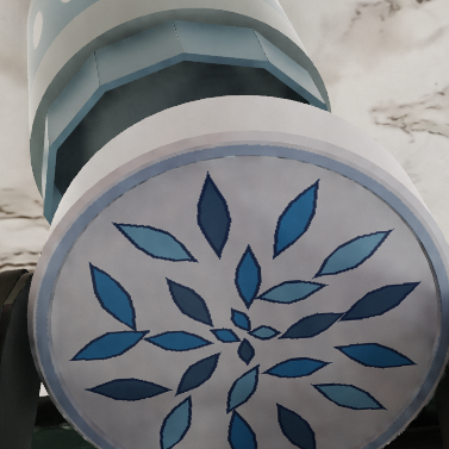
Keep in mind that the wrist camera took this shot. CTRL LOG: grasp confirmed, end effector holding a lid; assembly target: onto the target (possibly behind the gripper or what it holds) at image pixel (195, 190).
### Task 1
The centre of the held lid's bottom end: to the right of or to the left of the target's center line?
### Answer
Right

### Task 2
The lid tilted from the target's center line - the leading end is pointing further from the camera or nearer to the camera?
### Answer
Further

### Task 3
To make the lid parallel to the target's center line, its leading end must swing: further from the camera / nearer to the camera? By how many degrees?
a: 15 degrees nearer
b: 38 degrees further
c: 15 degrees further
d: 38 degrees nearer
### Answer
a

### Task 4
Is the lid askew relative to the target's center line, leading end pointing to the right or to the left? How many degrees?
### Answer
6 degrees right

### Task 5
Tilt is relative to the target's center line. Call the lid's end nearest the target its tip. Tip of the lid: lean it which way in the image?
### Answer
Left

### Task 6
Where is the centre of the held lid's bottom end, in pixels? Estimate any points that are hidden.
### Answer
[240, 283]

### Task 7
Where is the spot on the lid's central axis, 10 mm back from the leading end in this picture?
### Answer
[243, 316]

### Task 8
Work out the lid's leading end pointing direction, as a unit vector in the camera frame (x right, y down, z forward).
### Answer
[-0.02, -0.47, 0.88]

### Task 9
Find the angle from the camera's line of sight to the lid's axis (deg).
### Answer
31

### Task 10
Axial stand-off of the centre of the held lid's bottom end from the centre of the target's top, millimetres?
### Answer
26 mm

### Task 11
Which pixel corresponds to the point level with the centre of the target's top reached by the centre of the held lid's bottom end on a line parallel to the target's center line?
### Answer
[211, 187]

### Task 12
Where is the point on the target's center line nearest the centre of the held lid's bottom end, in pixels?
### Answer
[221, 287]
